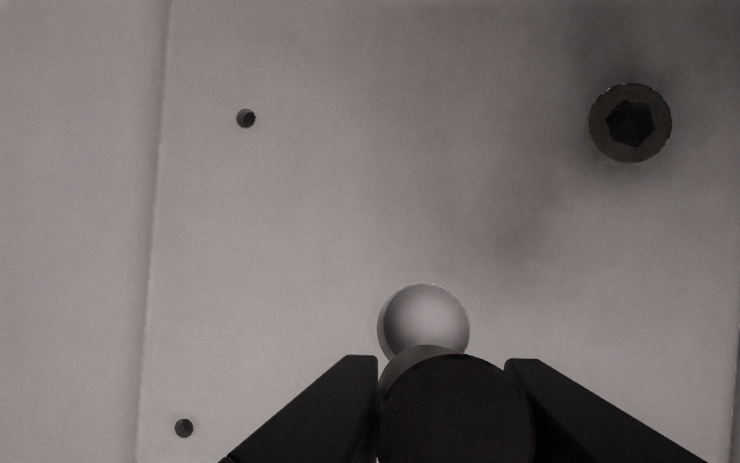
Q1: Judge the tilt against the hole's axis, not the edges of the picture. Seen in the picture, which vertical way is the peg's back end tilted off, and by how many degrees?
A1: Up, 6°
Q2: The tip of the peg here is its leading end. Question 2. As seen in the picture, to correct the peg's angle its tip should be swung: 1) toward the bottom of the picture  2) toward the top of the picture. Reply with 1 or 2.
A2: 2
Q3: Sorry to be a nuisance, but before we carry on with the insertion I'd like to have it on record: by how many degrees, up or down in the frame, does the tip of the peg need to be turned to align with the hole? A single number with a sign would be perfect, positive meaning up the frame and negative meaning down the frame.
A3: +6°
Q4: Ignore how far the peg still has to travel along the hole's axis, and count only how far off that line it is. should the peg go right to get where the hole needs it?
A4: no
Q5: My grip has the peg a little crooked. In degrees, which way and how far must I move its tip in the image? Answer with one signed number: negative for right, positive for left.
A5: -9°
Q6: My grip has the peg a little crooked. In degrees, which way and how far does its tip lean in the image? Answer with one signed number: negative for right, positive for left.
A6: 9°
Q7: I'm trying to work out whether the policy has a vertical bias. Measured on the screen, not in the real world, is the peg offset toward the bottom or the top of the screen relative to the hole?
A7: Bottom
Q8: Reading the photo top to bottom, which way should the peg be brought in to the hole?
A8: Toward the top
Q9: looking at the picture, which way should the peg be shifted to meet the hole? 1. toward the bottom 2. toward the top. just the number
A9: 2
